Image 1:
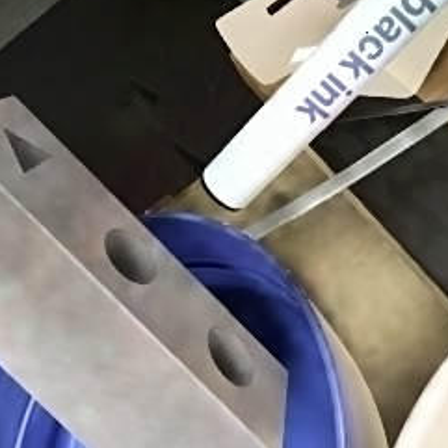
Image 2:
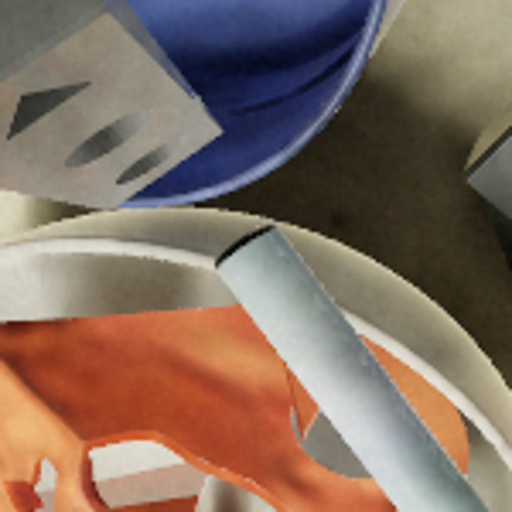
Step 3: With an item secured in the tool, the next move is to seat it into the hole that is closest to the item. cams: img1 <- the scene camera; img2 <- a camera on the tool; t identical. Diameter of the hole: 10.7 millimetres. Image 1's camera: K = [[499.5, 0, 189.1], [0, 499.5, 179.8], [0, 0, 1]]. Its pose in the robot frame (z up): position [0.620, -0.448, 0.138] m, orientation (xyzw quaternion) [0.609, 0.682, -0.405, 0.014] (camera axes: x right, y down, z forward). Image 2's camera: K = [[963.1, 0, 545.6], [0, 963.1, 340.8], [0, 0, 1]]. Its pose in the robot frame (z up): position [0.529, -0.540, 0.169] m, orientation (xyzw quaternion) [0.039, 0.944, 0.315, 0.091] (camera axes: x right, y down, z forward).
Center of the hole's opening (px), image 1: [131, 255]
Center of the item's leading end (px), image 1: [219, 194]
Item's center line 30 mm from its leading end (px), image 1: [365, 41]
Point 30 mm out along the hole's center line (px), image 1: [270, 132]
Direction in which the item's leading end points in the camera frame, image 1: [-0.62, 0.68, 0.40]
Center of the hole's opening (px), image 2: [108, 139]
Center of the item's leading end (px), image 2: [242, 242]
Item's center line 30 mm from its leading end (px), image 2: [401, 453]
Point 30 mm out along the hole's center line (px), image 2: [284, 361]
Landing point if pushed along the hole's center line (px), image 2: [146, 119]
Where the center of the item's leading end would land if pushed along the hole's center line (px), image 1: [150, 254]
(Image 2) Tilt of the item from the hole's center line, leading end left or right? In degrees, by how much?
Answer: Right, 1.1 degrees
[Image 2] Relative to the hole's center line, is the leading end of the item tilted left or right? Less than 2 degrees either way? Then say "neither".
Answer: neither
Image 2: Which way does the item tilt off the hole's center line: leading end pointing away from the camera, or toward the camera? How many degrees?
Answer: Away, 4.7 degrees
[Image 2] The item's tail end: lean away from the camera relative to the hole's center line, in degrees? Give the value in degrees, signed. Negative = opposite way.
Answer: -4.7
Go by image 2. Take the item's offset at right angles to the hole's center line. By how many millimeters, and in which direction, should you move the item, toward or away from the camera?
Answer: 2.0 mm toward the camera
